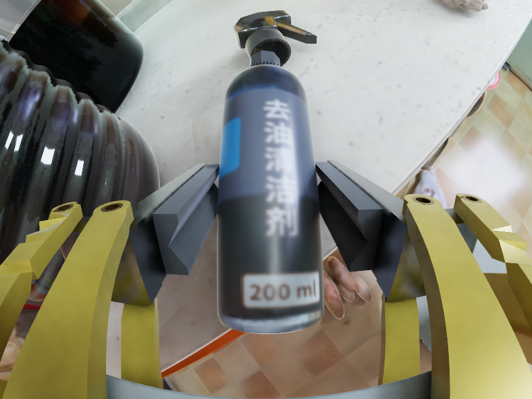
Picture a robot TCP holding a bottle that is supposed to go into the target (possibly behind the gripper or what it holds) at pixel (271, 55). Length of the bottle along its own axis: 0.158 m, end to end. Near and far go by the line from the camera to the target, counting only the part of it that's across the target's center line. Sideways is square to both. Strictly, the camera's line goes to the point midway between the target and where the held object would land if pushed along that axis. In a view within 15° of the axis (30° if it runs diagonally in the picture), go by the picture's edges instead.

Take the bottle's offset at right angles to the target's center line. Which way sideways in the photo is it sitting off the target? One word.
left

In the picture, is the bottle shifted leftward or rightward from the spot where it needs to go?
It's shifted leftward.

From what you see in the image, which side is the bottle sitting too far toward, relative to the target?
The left

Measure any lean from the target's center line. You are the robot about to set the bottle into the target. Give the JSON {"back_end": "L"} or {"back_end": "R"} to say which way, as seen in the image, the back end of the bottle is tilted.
{"back_end": "L"}
